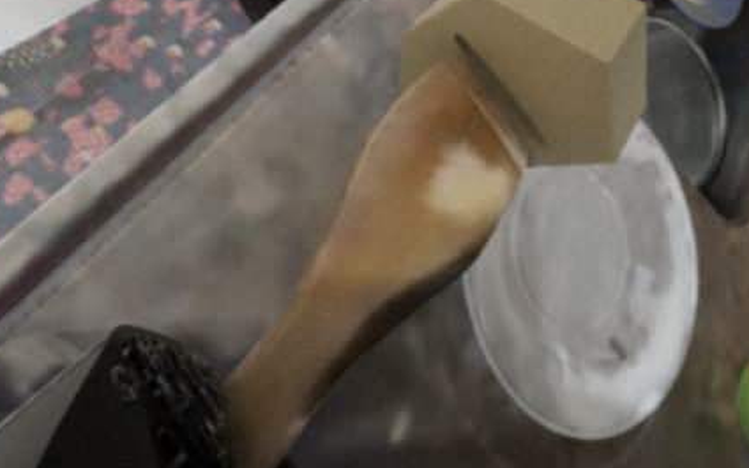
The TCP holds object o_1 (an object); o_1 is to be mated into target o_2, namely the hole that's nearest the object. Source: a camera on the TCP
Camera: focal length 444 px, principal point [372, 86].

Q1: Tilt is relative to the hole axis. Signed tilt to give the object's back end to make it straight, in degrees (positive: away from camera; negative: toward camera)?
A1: +16.2°
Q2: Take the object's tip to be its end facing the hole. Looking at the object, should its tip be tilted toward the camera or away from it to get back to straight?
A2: toward
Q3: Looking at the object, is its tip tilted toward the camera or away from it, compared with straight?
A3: away
